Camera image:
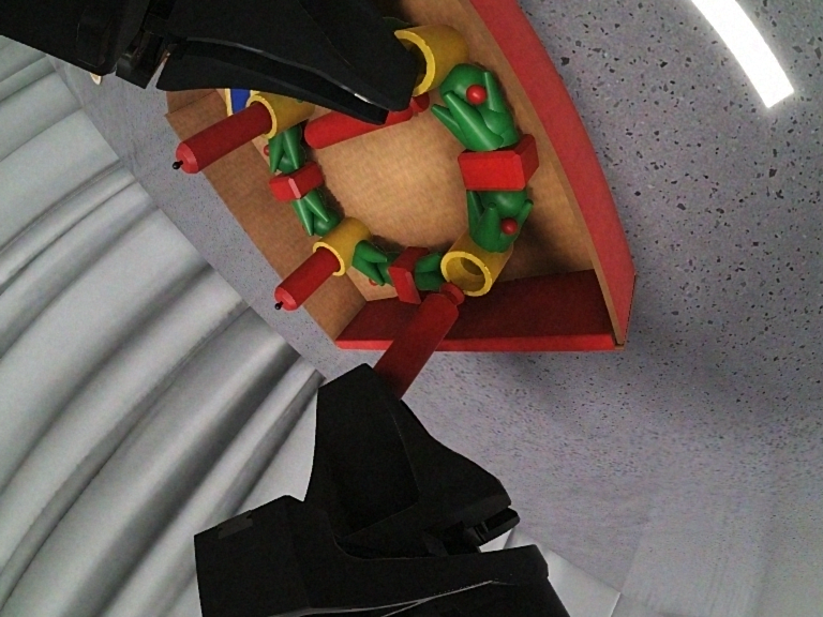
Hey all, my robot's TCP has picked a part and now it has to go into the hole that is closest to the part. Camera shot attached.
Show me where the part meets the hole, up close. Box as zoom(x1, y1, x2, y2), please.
zoom(370, 240, 520, 390)
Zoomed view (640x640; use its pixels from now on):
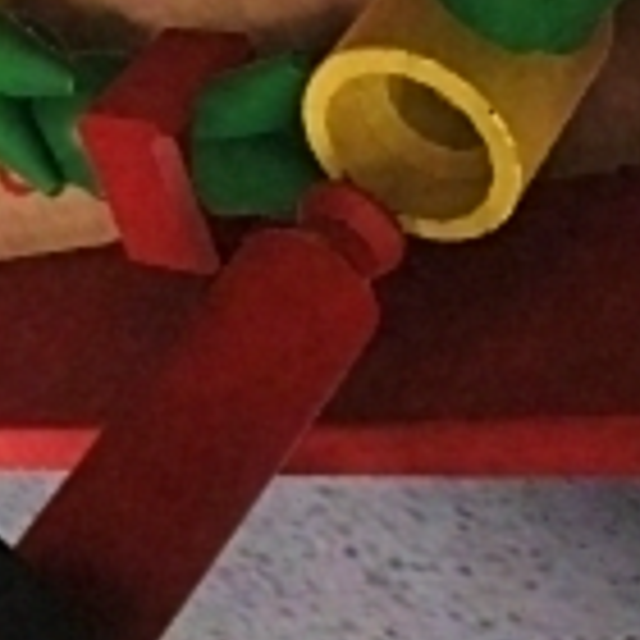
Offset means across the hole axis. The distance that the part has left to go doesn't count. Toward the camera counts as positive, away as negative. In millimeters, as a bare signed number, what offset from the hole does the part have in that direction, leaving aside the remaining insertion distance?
-11.7
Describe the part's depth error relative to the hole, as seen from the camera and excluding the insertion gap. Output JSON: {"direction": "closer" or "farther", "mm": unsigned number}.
{"direction": "farther", "mm": 11.7}
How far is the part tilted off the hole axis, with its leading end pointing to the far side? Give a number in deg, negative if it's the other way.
-8
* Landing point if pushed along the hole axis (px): (364,209)
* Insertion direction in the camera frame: [0.52, -0.66, 0.54]
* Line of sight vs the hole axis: 48°
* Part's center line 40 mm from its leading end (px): (145,513)
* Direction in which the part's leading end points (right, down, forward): [0.55, -0.71, 0.43]
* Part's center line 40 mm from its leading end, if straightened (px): (158,495)
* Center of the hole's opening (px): (407,148)
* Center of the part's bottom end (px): (359,216)
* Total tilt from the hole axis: 8°
